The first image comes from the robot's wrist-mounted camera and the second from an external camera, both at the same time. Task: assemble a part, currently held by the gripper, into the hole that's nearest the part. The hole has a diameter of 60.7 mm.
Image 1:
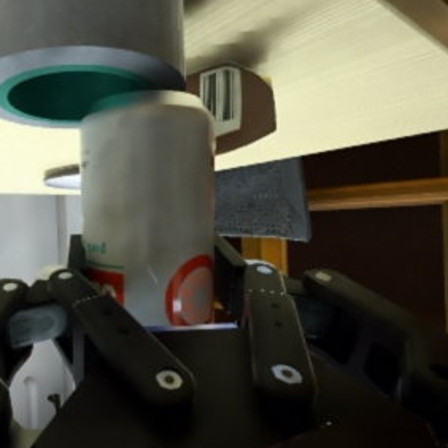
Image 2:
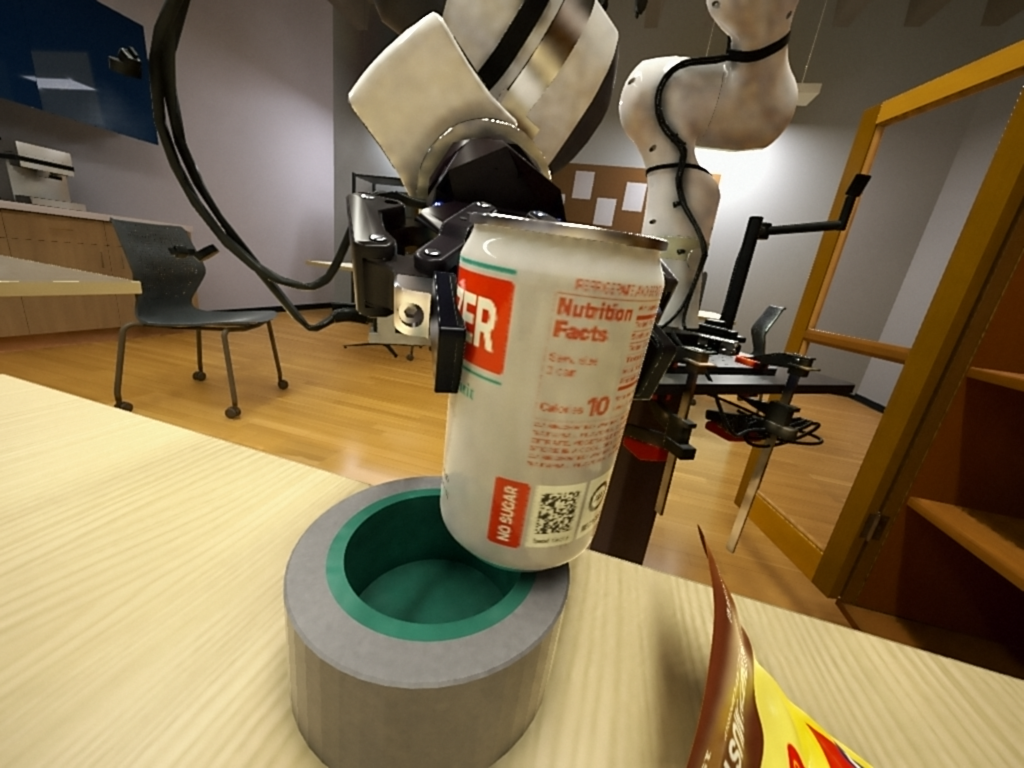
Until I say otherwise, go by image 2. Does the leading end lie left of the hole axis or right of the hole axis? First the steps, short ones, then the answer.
Leading end at (515, 522), hole at (438, 545)
Gap along the axis ≈ 4.3 mm
Pushed straight in, it lands at (514, 531)
Its miss has a component of 73.5 px right
Scale that way ≈ 2.72 px/mm
Offset = 73.5 / 2.72 = 27.0 mm
Answer: Right
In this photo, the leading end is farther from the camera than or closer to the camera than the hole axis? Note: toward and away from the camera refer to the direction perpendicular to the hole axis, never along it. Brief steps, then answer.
Image 2: leading end at (515, 522), hole at (438, 545)
Image 1: leading end at (145, 105), hole at (77, 100)
Let g be the gap along the axis, d the offset away from image 2's camera, and s the offset to the right in image 2
s ≈ 27.0 mm
In image 2 it looks 8.8 mm out along the axis: 0.76 g + 0.65 d - 0.08 s = 8.8
In image 1 it looks 2.4 mm out along the axis: 0.94 g - 0.32 d + 0.08 s = 2.4
Solving: g = 4.3 mm, d = 11.8 mm
Answer: Farther
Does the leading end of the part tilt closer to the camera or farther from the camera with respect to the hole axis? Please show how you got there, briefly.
If it were straight, the part would be seen about 53° from end-on
It's seen about 49° from end-on
Its tail end leans 53 - 49 = 4° closer to the camera, so its leading end points farther from the camera
Answer: Farther
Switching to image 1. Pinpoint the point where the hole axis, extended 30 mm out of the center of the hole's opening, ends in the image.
(80, 168)
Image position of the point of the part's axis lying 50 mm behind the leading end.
(146, 220)
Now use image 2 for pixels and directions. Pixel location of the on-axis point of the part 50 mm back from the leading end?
(536, 404)
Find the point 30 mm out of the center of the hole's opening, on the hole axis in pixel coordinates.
(444, 470)
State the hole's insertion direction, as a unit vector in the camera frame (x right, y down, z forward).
[-0.13, 0.95, 0.29]
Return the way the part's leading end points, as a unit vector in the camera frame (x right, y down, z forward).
[-0.13, 0.92, 0.37]
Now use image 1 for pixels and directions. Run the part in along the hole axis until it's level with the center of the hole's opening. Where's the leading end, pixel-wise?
(144, 95)
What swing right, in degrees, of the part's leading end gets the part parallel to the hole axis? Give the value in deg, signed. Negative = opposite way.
-1
